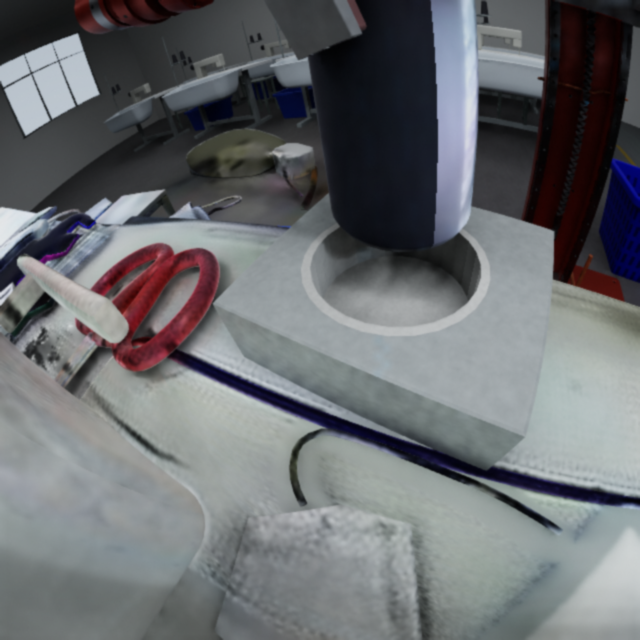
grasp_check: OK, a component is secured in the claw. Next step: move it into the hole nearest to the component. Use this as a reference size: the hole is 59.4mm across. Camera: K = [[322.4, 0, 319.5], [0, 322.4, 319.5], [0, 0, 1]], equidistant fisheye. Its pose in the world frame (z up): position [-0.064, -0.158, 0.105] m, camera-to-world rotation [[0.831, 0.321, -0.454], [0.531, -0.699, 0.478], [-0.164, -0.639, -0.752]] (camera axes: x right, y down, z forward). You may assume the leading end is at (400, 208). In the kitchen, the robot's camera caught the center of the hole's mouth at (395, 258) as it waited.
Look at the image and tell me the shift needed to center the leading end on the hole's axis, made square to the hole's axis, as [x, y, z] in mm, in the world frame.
[7.4, -23.6, 0.0]
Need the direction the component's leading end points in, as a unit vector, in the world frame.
[-0.04, 0.08, -1.00]
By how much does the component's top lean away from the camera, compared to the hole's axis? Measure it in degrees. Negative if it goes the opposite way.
-5
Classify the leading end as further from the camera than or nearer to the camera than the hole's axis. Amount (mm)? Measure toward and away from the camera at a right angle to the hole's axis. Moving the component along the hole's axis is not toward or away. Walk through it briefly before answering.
Leading end at (400, 208), hole at (395, 258)
Gap along the axis ≈ 5.3 mm
Pushed straight in, it lands at (401, 220)
Its miss has a component of 38.5 px further from the camera
Scale that way ≈ 1.56 px/mm
Offset = 38.5 / 1.56 = 24.7 mm
Answer: 24.7 mm further
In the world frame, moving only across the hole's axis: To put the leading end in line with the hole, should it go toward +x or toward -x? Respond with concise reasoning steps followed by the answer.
Move to the right ≈ -2.1 mm, along [0.93, 0.38, 0.00]
Move further from the camera ≈ -24.6 mm, along [-0.38, 0.93, 0.00]
x: -2.1 × 0.93 + -24.6 × -0.38 = 7.4 mm
Answer: +x
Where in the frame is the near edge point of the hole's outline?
(393, 327)
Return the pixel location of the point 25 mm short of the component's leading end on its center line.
(399, 151)
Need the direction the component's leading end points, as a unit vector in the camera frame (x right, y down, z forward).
[0.18, 0.57, 0.80]
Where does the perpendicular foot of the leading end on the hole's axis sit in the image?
(395, 246)
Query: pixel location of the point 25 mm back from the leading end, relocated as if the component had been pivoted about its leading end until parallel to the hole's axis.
(399, 149)
